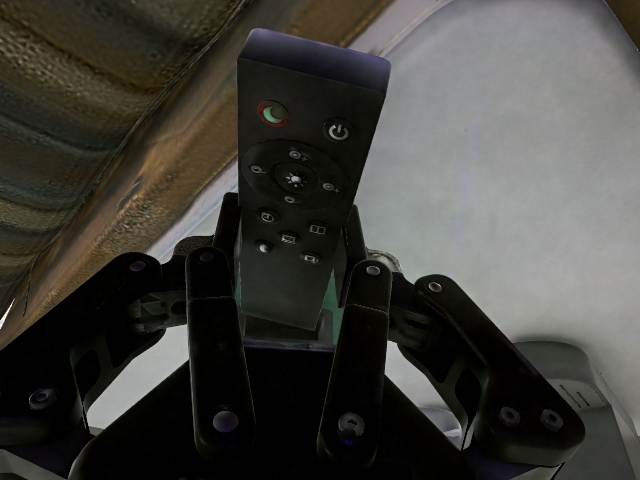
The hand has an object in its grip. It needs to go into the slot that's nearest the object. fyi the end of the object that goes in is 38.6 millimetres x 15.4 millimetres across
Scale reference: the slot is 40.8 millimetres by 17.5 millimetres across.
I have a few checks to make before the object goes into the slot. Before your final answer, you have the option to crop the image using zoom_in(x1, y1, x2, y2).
zoom_in(50, 20, 410, 380)
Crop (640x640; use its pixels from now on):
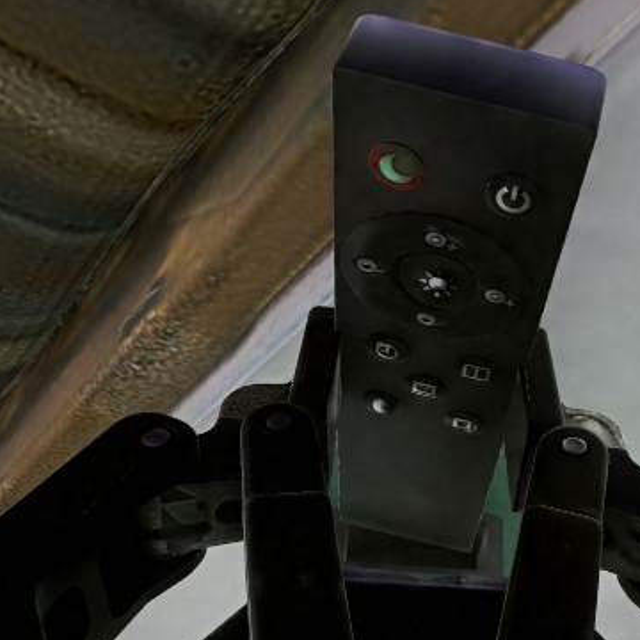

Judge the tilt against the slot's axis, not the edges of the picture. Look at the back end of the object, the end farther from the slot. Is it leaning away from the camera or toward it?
Toward it

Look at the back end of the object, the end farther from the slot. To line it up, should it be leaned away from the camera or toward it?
Away

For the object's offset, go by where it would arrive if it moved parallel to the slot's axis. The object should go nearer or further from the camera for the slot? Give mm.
Nearer, 6.5 mm.

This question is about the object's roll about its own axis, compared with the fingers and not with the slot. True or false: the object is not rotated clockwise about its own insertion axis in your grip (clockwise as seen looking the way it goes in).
False

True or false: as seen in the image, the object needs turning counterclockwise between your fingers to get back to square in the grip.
True

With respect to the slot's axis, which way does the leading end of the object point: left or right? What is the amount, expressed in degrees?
0 degrees

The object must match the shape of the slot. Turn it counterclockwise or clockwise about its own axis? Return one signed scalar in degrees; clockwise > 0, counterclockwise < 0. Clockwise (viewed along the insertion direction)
-11

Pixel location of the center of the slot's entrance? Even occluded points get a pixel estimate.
(417,538)

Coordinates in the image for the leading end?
(411,514)

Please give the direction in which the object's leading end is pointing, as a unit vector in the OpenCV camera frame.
[-0.13, 0.55, 0.83]

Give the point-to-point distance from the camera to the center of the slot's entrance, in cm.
24.9 cm

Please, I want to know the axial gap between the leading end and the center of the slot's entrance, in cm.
0.10

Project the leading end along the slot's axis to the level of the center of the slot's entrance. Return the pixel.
(410,516)

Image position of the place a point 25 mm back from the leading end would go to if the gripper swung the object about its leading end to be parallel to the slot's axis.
(418,470)

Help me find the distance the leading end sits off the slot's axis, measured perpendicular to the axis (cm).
0.71
